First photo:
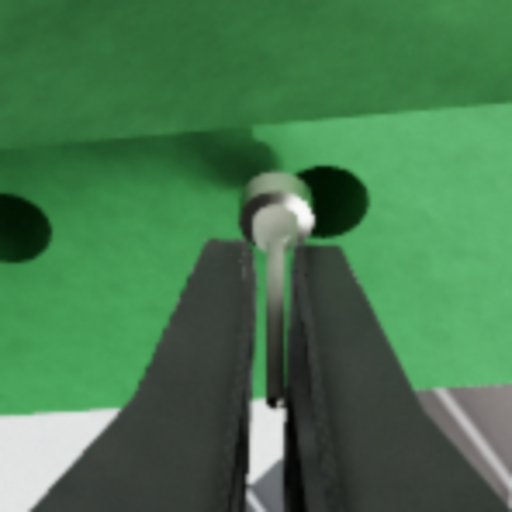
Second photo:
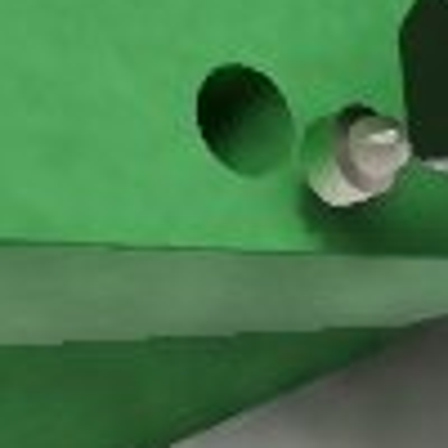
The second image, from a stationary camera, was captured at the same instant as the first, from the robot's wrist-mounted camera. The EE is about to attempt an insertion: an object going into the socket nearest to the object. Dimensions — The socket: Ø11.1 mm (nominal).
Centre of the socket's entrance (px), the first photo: (323, 202)
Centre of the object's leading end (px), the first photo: (276, 201)
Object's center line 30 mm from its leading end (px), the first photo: (275, 378)
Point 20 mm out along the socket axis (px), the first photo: (329, 314)
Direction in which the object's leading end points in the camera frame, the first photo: [0.05, -0.61, 0.79]
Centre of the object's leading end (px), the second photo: (335, 159)
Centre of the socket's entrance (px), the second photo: (247, 119)
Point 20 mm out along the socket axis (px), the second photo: (405, 41)
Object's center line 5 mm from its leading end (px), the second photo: (374, 146)
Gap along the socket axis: 5.4 mm
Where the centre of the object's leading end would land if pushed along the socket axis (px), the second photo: (296, 176)
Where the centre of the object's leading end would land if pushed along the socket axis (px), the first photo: (275, 174)
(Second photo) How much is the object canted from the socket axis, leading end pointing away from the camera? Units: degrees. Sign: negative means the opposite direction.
1
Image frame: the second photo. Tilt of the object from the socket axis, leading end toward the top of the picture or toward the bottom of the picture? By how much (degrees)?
Up, 3°
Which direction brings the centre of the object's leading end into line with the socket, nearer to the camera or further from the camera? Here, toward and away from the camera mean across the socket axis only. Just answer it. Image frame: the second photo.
Nearer
